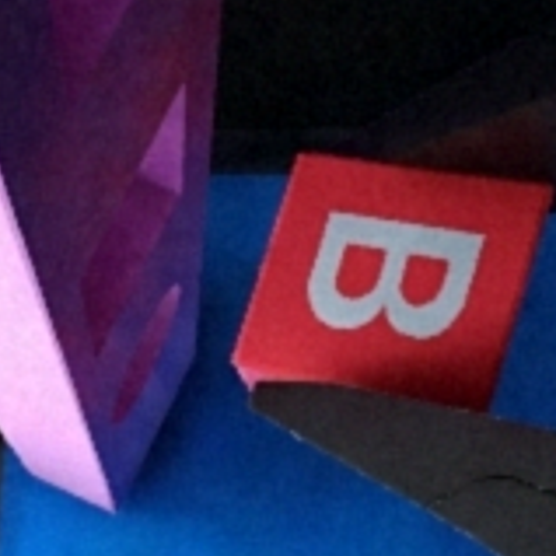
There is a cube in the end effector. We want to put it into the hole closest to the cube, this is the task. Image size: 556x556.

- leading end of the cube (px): (277,292)
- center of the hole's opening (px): (136,231)
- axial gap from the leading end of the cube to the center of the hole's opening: 21.5 mm
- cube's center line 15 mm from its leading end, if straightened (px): (381,333)
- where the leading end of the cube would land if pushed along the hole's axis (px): (140,238)
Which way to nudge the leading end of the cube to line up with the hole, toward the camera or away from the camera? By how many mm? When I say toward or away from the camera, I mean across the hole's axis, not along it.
Unclear from this view: somewhere between 11.0 mm toward and 0.0 mm. I'd look again from closer, or from another side.
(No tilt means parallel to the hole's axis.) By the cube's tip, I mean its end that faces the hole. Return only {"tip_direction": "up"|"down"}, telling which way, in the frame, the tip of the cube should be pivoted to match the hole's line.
{"tip_direction": "up"}
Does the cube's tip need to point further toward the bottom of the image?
No
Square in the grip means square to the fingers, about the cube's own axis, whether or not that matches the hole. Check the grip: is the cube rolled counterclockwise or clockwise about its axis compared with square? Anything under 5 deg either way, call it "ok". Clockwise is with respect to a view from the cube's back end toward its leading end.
ok
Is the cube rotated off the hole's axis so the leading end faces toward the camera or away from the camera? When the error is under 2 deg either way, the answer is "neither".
away
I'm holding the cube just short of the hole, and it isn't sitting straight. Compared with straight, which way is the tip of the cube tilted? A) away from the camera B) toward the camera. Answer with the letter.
A
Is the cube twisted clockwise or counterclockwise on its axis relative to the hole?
counterclockwise
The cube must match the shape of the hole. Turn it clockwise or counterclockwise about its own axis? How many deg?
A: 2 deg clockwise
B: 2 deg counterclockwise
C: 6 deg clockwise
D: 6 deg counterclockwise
C
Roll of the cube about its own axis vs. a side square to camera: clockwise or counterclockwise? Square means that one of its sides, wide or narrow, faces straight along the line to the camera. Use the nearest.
clockwise
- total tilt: 13 deg
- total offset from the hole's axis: 4.5 mm
